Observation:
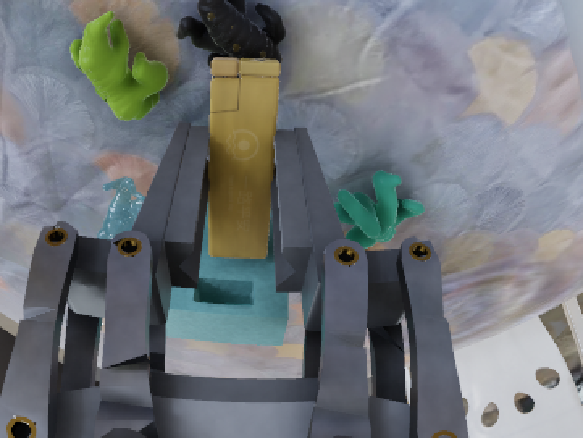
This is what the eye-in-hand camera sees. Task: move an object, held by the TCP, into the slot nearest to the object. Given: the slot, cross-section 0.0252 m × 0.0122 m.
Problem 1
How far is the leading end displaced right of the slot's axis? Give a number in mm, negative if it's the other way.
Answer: 5.8
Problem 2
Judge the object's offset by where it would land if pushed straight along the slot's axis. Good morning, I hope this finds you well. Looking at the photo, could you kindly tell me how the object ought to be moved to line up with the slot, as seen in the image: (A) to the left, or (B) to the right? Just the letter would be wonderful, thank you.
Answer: A
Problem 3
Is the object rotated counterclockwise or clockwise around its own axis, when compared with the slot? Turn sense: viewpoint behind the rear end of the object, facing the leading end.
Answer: Counterclockwise
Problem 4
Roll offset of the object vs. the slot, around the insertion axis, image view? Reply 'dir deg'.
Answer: ccw 3.7
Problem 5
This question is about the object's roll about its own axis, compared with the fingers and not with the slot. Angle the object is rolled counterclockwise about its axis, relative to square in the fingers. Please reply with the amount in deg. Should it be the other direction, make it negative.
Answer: 1.0
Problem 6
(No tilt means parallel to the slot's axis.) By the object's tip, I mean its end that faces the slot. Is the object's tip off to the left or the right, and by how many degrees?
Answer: The left, 2.1°
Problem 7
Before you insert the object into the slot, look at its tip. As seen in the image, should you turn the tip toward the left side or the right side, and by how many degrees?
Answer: The right side, 2.1 degrees
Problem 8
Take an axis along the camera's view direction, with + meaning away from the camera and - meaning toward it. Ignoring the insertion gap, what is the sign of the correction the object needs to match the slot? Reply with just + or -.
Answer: -
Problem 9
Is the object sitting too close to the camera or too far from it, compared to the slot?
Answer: Too far
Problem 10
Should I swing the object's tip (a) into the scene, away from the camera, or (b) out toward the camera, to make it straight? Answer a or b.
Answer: a
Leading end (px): [237, 252]
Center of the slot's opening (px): [224, 291]
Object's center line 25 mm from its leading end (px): [239, 200]
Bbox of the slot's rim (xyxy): [192, 277, 256, 306]
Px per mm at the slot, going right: 2.4
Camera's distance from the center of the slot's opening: 16.8 cm
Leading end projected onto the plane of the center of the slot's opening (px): [237, 262]
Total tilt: 20.3 degrees
